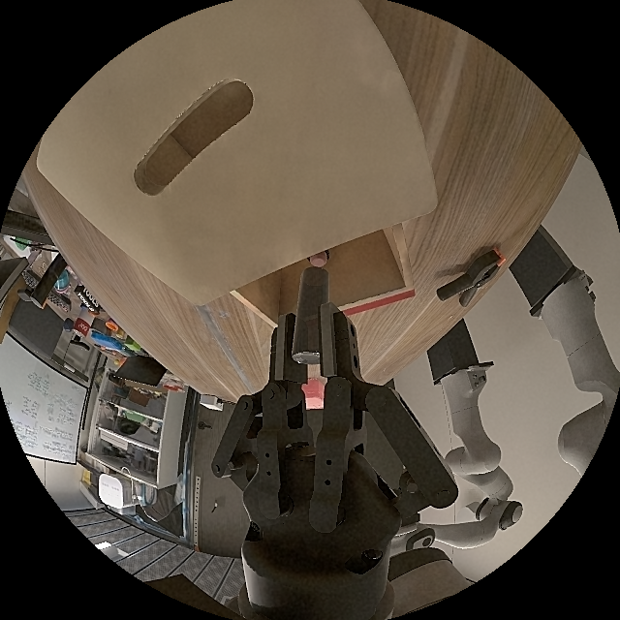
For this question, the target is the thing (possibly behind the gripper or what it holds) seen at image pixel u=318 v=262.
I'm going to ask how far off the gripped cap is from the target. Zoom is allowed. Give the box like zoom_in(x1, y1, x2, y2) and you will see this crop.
zoom_in(260, 230, 360, 330)
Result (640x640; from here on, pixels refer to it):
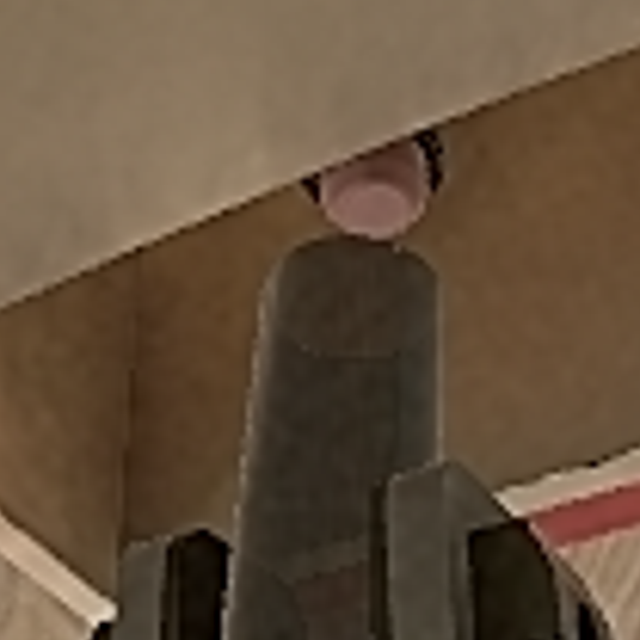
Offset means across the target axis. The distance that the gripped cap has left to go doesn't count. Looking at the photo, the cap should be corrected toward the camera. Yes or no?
Yes
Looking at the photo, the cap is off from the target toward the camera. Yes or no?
No
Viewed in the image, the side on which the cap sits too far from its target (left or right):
Left
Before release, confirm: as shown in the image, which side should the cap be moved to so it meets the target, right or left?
Right
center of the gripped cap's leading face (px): (354, 300)
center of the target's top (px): (374, 212)
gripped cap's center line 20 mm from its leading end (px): (343, 456)
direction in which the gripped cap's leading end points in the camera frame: [0.07, -0.82, 0.57]
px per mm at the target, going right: 9.5
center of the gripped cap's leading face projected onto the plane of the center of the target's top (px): (352, 234)
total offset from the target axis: 4.0 mm
